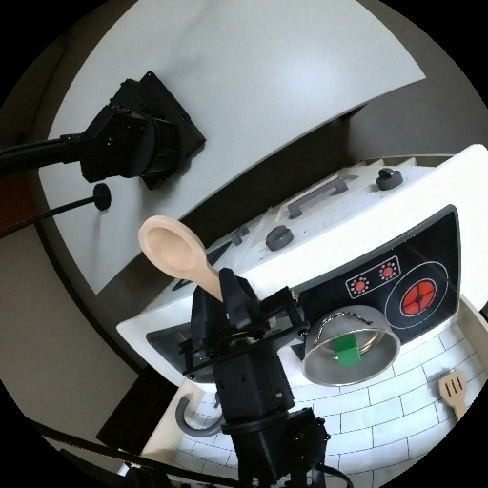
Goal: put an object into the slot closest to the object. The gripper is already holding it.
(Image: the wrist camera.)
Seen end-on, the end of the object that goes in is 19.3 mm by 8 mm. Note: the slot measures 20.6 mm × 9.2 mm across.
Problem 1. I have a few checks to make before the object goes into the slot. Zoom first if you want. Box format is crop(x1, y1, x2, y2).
crop(220, 260, 320, 360)
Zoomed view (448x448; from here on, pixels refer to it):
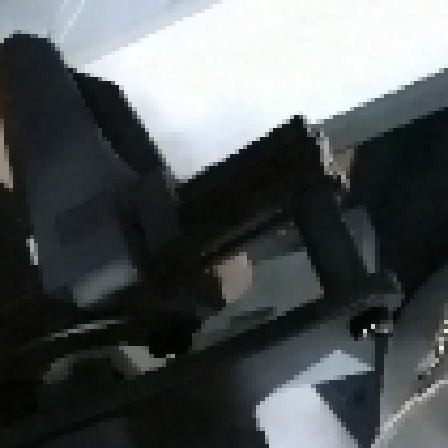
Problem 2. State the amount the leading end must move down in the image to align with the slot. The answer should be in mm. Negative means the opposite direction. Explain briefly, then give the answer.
Leading end at (228, 288), slot at (234, 307)
Gap along the axis ≈ 3.4 mm
Pushed straight in, it lands at (235, 292)
Its miss has a component of 13.3 px up in the image
Scale that way ≈ 4.25 px/mm
Offset = 13.3 / 4.25 = 3.1 mm
Answer: 3.1
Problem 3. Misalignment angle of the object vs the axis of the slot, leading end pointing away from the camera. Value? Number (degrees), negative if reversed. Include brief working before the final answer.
If it were straight, the object would be seen about 36° from end-on
It's seen about 38° from end-on
Its tail end leans 38 - 36 = 2° away from the camera, so its leading end points toward the camera
Answer: -2
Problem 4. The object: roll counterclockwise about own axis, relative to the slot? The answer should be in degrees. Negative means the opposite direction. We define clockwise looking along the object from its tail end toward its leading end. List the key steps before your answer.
Across its leading end, its midline runs from (209, 298) to (246, 277)
Matched to the slot, that would run from (208, 293) to (247, 283)
So it's rolled about 17° counterclockwise
Answer: 17
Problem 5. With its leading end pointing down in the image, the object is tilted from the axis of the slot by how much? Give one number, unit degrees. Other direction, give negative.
3
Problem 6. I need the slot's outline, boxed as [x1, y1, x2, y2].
[196, 278, 275, 334]
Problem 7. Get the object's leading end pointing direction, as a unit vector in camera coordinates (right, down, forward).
[0.60, 0.63, 0.49]
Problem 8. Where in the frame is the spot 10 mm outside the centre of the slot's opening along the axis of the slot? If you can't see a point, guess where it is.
(212, 295)
